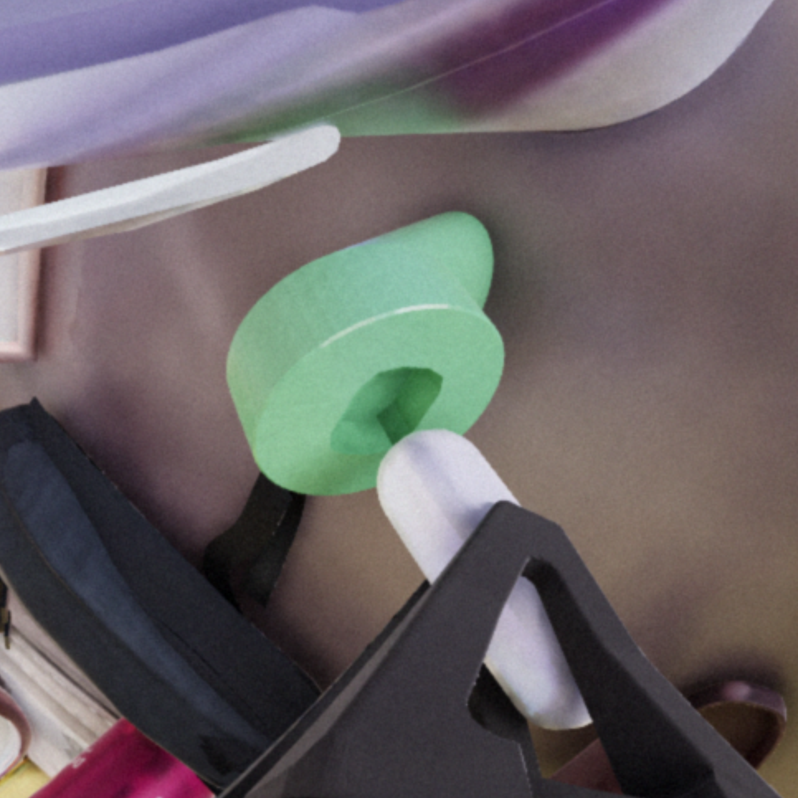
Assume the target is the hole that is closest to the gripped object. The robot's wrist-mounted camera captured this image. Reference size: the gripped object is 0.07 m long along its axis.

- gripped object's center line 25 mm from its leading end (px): (468, 535)
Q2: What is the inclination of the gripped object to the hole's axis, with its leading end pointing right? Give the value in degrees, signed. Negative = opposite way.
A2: -4
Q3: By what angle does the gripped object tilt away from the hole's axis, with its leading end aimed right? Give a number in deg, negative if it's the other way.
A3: -4
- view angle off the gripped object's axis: 64 degrees
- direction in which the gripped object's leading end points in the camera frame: [-0.50, -0.58, 0.64]
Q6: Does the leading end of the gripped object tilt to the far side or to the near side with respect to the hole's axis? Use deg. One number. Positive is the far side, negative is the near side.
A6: -4
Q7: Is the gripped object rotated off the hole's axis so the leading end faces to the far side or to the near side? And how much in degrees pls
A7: 4 degrees to the near side
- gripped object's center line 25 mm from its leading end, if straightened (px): (460, 537)
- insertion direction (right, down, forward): [-0.43, -0.57, 0.70]
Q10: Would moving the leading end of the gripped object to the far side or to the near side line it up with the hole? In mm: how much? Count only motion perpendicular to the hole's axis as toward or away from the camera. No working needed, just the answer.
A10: 2.3 mm to the near side
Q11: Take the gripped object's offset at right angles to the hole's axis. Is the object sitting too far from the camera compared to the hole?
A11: Yes
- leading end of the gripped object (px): (405, 444)
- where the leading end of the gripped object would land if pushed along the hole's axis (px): (390, 418)
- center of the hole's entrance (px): (386, 413)
